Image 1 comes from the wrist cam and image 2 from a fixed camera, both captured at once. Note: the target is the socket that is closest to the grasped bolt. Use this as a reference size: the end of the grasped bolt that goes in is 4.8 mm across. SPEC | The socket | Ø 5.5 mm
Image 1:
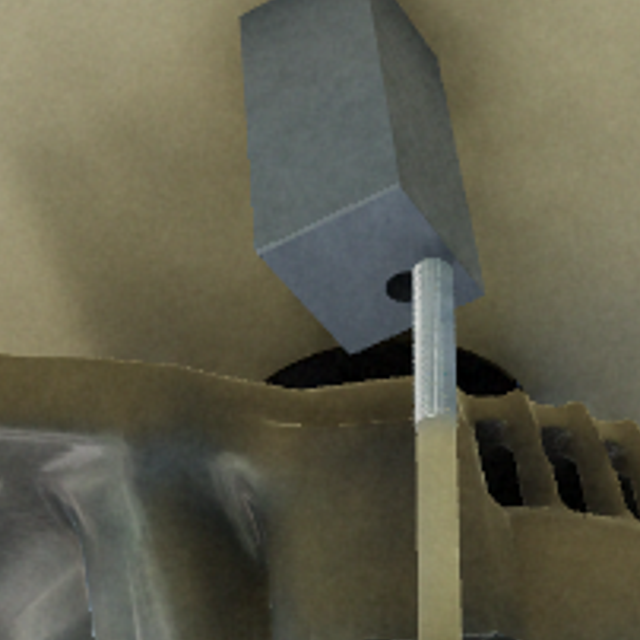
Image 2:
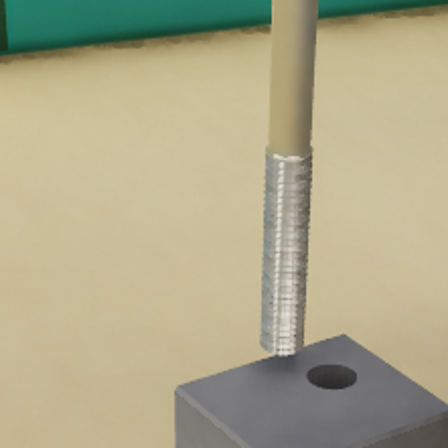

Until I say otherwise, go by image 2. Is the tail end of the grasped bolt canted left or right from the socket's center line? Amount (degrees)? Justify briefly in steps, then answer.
Leading end at (281, 347)
30 mm back along its center line: (291, 95)
If it were straight, that would be at (288, 82)
The difference has a component of 3.5 px right
At about 10.21 px/mm, that's 3.5 / 10.21 = 0.3 mm
Its tail end leans asin(0.3 / 30) = 1° that way, so its leading end points left
So: Right, 1 degree
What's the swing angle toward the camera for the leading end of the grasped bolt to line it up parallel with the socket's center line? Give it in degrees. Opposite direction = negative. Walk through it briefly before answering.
If it were straight, the grasped bolt would be seen about 61° from end-on
It's seen about 55° from end-on
Its tail end leans 61 - 55 = 6° toward the camera, so its leading end points away from the camera
So: +6
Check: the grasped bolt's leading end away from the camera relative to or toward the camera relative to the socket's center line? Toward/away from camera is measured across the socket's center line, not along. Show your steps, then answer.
Image 2: leading end at (281, 347), socket at (332, 376)
Image 1: leading end at (432, 268), socket at (407, 286)
Let g be the gap along the axis, d the offset away from image 2's camera, and s the offset to the right in image 2
s ≈ -5.5 mm
In image 2 it looks 2.9 mm out along the axis: 0.87 g + 0.5 d + 0.01 s = 2.9
In image 1 it looks 3.3 mm across the axis (right is positive): 0.97 d - 0.24 s = 3.3
Solving: g = 2.2 mm, d = 2.0 mm
So: Away
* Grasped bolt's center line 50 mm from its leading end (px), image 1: (439, 628)
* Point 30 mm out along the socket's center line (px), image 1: (437, 483)
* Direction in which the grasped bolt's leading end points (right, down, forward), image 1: [0.02, -0.80, 0.60]
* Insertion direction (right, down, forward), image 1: [-0.09, -0.80, 0.60]
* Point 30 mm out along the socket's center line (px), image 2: (344, 112)
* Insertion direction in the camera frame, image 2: [0.02, 0.86, 0.51]
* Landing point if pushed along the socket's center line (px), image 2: (281, 365)
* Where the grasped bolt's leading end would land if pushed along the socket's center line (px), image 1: (430, 255)
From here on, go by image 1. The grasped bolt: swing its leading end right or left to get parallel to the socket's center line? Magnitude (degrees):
Left, 6 degrees
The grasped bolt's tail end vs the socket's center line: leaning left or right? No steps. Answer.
Left
